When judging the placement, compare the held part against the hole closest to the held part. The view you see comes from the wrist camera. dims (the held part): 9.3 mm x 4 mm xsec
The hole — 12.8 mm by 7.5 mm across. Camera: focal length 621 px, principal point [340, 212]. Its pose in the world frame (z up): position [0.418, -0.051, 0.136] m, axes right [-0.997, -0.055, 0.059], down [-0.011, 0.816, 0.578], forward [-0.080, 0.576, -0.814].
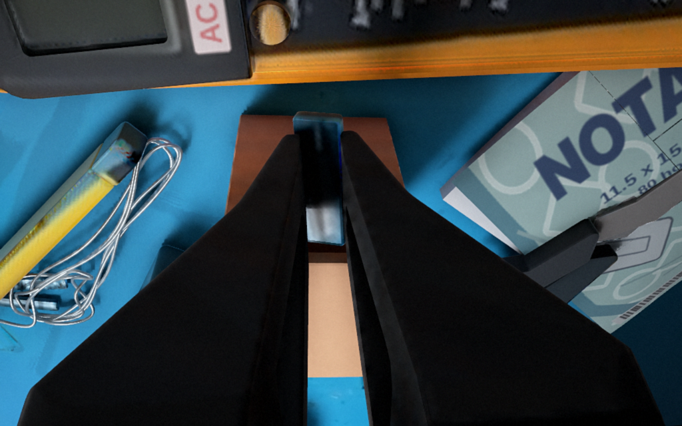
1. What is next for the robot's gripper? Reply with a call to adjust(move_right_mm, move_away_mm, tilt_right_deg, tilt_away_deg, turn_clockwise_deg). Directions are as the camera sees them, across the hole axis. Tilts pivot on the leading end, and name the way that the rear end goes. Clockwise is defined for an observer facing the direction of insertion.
adjust(0.3, 3.0, 5, -1, -18)
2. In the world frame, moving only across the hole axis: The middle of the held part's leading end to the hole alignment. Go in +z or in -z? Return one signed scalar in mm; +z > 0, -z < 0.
-3.0
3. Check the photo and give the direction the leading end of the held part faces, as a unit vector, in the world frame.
[-0.09, 1.00, 0.02]
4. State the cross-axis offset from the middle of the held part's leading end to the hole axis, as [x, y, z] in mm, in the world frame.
[-0.5, 0.0, -3.0]
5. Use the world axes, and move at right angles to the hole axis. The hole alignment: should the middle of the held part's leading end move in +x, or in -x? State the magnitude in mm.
-x, 0.5 mm
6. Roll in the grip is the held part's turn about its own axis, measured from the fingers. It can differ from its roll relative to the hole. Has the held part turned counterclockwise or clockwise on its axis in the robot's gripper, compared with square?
clockwise
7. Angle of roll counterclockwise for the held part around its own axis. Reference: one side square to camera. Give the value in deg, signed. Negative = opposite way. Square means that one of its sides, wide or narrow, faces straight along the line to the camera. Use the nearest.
-18.3
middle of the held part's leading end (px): [326, 239]
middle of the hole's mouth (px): [327, 241]
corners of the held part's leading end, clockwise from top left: [308, 231], [349, 237], [344, 248], [302, 242]
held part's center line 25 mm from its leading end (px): [318, 134]
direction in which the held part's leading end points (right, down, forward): [0.04, 0.82, 0.57]
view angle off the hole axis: 52.1°
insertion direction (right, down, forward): [-0.06, 0.82, 0.58]
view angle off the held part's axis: 53.1°
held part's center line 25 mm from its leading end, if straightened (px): [331, 135]
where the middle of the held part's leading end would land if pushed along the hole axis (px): [325, 250]
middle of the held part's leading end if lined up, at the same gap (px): [327, 231]
